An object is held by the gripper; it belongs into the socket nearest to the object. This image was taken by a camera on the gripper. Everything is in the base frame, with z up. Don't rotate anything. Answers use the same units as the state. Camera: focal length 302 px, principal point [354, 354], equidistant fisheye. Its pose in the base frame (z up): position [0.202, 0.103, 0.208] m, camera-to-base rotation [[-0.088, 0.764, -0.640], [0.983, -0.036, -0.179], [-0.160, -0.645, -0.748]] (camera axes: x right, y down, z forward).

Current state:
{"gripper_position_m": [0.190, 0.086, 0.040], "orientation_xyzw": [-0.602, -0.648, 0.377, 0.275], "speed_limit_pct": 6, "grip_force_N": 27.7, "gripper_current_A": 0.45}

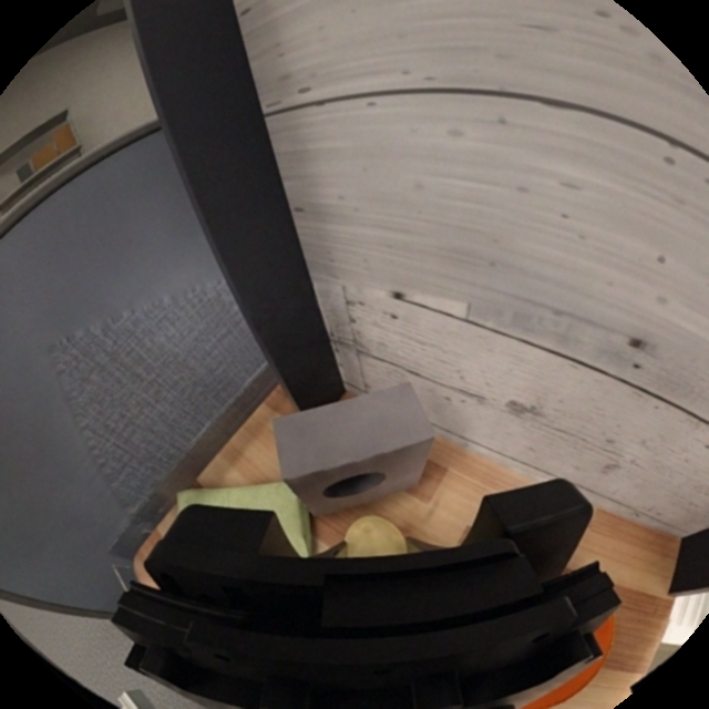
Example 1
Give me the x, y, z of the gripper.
[0.190, 0.086, 0.040]
